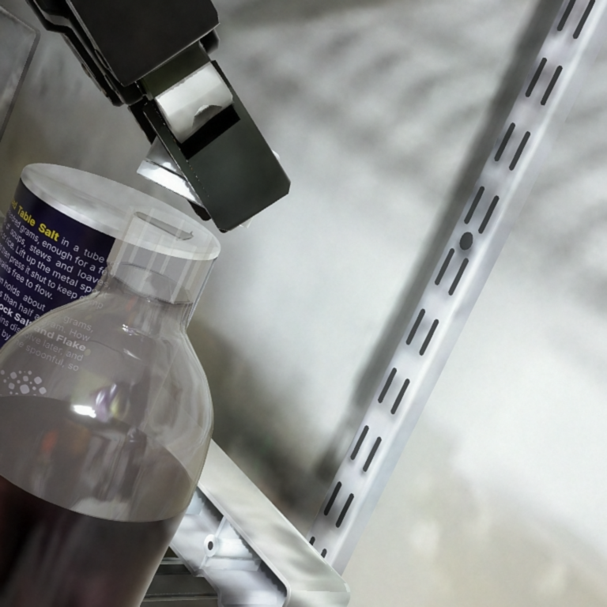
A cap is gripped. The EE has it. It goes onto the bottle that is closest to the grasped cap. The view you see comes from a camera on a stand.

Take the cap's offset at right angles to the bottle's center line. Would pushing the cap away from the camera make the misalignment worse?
No
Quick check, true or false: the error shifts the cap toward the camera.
True
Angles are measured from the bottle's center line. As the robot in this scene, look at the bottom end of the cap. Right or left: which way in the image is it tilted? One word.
left
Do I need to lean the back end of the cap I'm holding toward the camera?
Yes.
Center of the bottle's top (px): [174, 226]
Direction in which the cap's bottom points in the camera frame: [-0.45, 0.89, 0.02]
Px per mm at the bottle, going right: 3.7
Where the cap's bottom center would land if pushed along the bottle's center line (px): [174, 244]
